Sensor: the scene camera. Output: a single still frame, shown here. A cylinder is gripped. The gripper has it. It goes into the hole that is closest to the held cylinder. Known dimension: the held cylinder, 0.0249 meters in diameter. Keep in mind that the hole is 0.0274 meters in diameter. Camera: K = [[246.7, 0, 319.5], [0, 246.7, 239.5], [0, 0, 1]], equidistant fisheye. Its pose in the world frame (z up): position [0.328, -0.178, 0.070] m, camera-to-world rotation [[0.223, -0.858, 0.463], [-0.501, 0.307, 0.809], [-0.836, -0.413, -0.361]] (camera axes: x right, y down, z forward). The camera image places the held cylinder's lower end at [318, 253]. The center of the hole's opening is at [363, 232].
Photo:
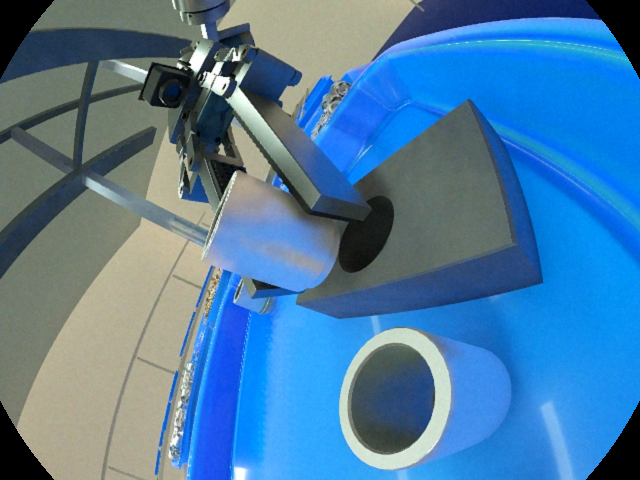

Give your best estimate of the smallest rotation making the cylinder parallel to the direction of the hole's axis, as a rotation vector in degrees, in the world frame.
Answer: [-4, 6, 0]
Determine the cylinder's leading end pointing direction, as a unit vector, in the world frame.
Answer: [0.11, 0.06, -0.99]
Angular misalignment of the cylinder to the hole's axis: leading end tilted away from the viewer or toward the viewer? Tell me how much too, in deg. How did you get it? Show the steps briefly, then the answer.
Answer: If it were straight, the cylinder would be seen about 68° from end-on
It's seen about 62° from end-on
Its rear end leans 68 - 62 = 6° toward the viewer, so its leading end points away from the viewer
Final answer: away, 6°
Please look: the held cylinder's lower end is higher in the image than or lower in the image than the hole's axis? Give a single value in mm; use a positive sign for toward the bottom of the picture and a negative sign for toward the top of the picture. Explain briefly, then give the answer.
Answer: Leading end at [318, 253], hole at [363, 232]
Gap along the axis ≈ 11.7 mm
Pushed straight in, it lands at [349, 268]
Its miss has a component of 38.1 px toward the bottom of the picture
Scale that way ≈ 3.15 px/mm
Offset = 38.1 / 3.15 = 12.1 mm
Final answer: 12.1
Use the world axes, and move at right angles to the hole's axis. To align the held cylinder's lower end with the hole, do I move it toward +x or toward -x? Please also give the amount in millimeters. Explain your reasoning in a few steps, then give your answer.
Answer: Move toward the bottom of the picture ≈ -12.1 mm, along [-0.85, 0.52, 0.00]
Move away from the viewer ≈ 2.3 mm, along [0.52, 0.85, 0.00]
x: -12.1 × -0.85 + 2.3 × 0.52 = 11.5 mm
Final answer: +x, 11.5 mm
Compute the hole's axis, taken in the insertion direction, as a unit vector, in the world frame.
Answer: [0.00, 0.00, -1.00]
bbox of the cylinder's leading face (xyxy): [300, 220, 340, 288]
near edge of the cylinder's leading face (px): [334, 265]
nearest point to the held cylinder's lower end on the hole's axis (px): [334, 216]
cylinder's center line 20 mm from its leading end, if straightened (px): [256, 224]
